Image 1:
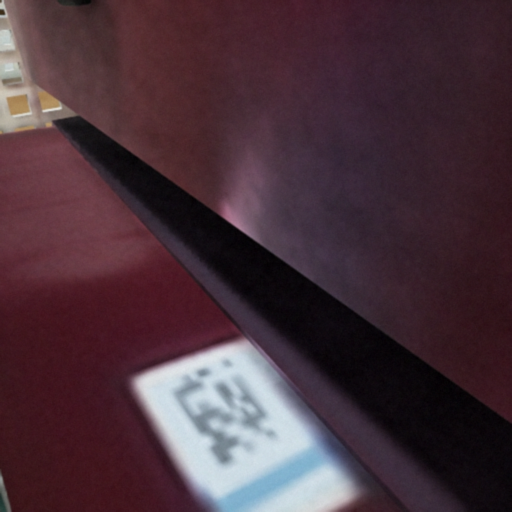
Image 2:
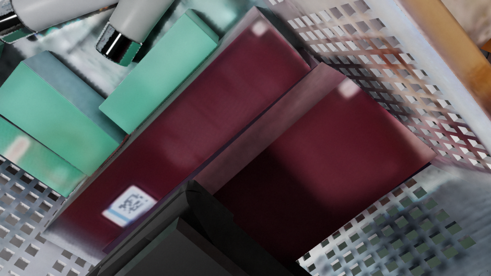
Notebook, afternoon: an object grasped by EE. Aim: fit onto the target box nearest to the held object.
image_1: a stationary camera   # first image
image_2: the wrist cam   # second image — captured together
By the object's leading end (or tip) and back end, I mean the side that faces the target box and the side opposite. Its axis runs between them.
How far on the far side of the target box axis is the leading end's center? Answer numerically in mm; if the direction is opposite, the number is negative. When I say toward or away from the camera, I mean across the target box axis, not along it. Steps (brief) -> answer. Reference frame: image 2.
Image 2: leading end at (228, 203), target box at (229, 189)
Image 1: leading end at (232, 114), target box at (254, 206)
Let g be the gap along the axis, d the offset away from image 2's camera, and s the offset to the right in image 2
s ≈ -0.5 mm
In image 2 it looks 8.5 mm out along the axis: 0.55 g + 0.83 d = 8.5
In image 1 it looks 21.7 mm out along the axis: 0.91 g - 0.1 d + 0.41 s = 21.7
Solving: g = 23.5 mm, d = -5.3 mm
=> -5.3

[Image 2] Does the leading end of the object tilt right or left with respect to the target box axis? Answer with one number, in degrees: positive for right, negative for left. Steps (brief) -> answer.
Leading end at (228, 203)
10 mm back along its center line: (227, 211)
If it were straight, that would be at (228, 212)
The difference has a component of 0.6 px left
At about 1.62 px/mm, that's 0.6 / 1.62 = 0.4 mm
Its back end leans asin(0.4 / 10) = 2° that way, so its leading end points right
=> +2

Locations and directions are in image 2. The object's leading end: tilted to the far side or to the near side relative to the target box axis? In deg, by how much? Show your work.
If it were straight, the object would be seen about 36° from end-on
It's seen about 29° from end-on
Its back end leans 36 - 29 = 7° to the near side, so its leading end points to the far side
=> 7° to the far side

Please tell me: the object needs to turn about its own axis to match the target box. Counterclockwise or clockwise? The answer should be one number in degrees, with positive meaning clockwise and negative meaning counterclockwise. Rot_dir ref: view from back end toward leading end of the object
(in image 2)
+1
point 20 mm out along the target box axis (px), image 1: (254, 130)
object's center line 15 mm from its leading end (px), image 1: (222, 49)
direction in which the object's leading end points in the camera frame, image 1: [0.12, 0.85, 0.51]
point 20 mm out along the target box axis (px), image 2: (228, 206)
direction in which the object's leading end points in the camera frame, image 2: [0.00, -0.32, 0.95]
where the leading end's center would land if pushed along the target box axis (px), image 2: (228, 183)
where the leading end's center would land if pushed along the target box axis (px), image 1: (233, 204)
